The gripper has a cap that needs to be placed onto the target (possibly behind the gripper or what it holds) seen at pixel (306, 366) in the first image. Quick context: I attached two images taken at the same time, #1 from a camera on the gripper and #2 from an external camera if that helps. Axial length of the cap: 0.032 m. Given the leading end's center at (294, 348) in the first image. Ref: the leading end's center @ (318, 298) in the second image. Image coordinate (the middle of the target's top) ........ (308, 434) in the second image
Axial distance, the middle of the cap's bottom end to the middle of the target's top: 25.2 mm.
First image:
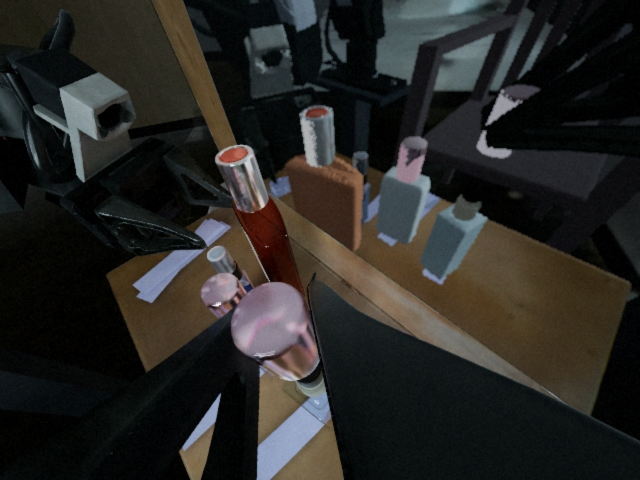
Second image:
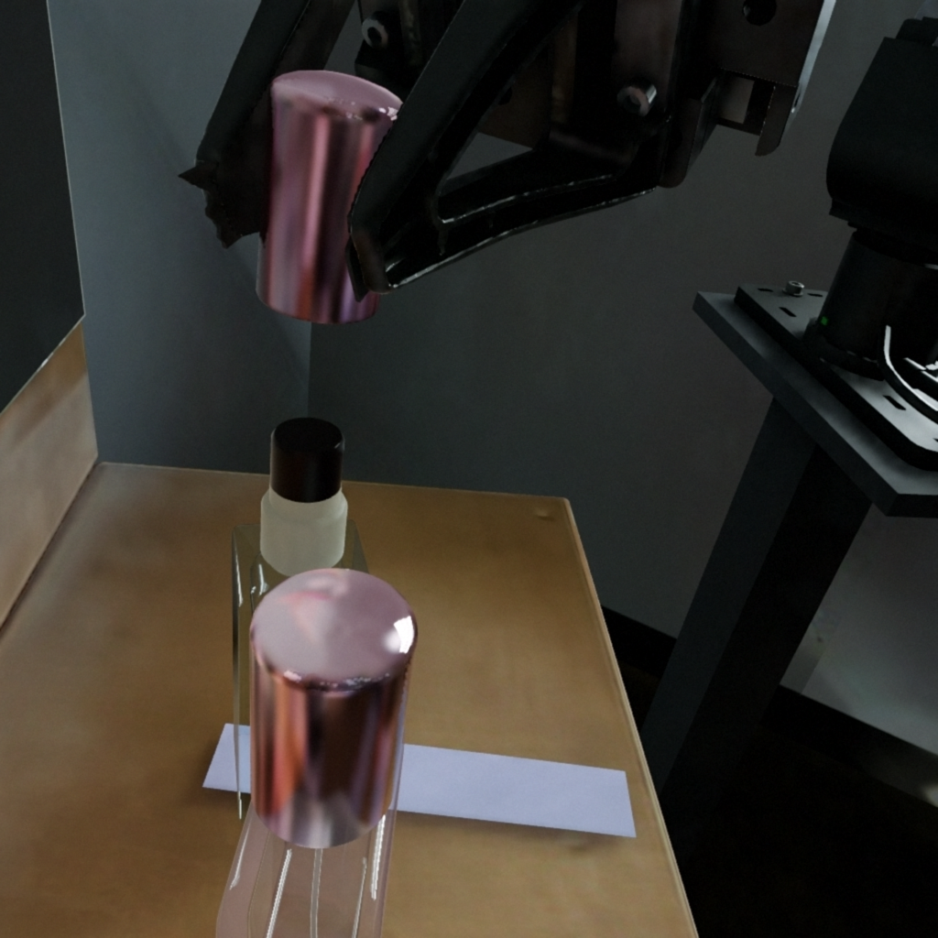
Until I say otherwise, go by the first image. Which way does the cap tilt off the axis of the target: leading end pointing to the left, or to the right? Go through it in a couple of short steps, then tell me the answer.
Leading end at (294, 348)
30 mm back along its center line: (267, 315)
If it were straight, that would be at (273, 311)
The difference has a component of 4.9 px to the left
At about 4.12 px/mm, that's 4.9 / 4.12 = 1.2 mm
Its upper end leans asin(1.2 / 30) = 2° that way, so its leading end points to the right
Answer: right

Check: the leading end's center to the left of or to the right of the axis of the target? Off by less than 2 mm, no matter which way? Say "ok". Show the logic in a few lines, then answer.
Leading end at (294, 348), target at (306, 366)
Gap along the axis ≈ 25.2 mm
Pushed straight on, it lands at (304, 366)
Its miss has a component of 2.0 px to the left
Scale that way ≈ 2.4 px/mm
Offset = 2.0 / 2.4 = 0.8 mm
Answer: ok

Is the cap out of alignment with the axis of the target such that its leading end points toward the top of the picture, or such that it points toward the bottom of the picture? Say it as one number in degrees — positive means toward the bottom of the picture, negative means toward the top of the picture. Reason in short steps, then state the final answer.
Leading end at (294, 348)
30 mm back along its center line: (267, 315)
If it were straight, that would be at (273, 311)
The difference has a component of 4.1 px toward the bottom of the picture
At about 4.07 px/mm, that's 4.1 / 4.07 = 1.0 mm
Its upper end leans asin(1.0 / 30) = 2° that way, so its leading end points toward the top of the picture
Answer: -2

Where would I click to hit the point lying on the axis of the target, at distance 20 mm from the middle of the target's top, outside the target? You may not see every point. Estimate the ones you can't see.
(299, 352)

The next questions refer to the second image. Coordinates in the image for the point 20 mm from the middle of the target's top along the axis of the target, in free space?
(313, 327)

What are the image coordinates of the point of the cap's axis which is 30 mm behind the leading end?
(340, 93)

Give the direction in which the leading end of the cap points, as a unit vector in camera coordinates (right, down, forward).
[-0.20, 0.82, 0.53]

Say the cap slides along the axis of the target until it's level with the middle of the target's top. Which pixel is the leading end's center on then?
(311, 436)

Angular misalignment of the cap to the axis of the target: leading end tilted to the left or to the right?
left
